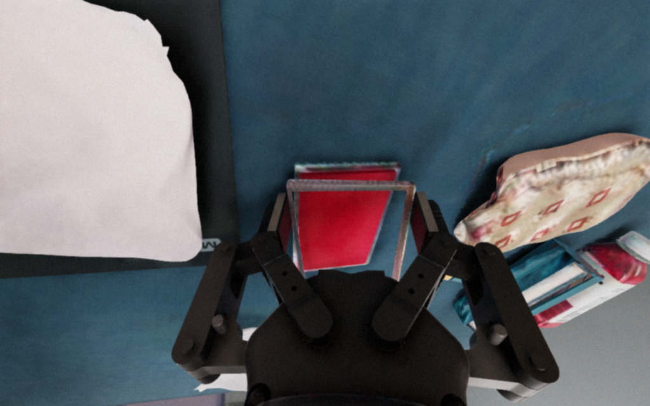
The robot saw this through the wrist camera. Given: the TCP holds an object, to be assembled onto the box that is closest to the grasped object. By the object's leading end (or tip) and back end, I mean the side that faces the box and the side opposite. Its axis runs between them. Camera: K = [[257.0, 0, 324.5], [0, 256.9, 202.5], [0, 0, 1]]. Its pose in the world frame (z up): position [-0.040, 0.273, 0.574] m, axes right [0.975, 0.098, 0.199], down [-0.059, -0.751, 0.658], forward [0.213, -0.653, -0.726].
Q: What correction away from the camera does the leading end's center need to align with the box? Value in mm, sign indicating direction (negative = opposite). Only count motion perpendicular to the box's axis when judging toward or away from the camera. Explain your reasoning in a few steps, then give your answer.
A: Leading end at (349, 251), box at (339, 228)
Gap along the axis ≈ 27.6 mm
Pushed straight on, it lands at (340, 225)
Its miss has a component of 2.5 px nearer to the camera
Scale that way ≈ 0.76 px/mm
Offset = 2.5 / 0.76 = 3.3 mm
Answer: 3.3

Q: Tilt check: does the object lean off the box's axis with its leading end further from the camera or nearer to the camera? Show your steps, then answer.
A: If it were straight, the object would be seen about 55° from end-on
It's seen about 46° from end-on
Its back end leans 55 - 46 = 9° nearer to the camera, so its leading end points further from the camera
Answer: Further

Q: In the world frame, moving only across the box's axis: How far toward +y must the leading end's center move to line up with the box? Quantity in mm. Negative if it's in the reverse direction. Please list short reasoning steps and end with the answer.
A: Move to the right ≈ -1.6 mm, along [0.94, 0.35, 0.00]
Move further from the camera ≈ 3.3 mm, along [0.35, -0.94, 0.00]
y: -1.6 × 0.35 + 3.3 × -0.94 = -3.7 mm
Answer: -3.7

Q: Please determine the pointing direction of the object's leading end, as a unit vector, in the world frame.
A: [0.26, -0.09, -0.96]

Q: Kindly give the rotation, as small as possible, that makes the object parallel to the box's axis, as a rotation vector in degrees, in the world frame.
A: [5, 15, 0]

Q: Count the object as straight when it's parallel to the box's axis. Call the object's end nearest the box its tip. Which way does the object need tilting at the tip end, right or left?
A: Left

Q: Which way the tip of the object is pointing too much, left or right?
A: It points too much to the right.

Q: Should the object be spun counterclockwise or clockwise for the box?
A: Clockwise

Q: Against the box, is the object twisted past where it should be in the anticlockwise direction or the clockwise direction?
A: anticlockwise

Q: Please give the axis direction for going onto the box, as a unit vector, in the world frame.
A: [0.00, 0.00, -1.00]
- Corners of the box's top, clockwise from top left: (300, 175), (397, 171), (366, 263), (295, 271)
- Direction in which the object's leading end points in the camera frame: [0.05, -0.58, 0.81]
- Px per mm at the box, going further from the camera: 0.8
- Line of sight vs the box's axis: 50 deg
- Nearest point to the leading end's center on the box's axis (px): (348, 254)
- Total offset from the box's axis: 3.7 mm
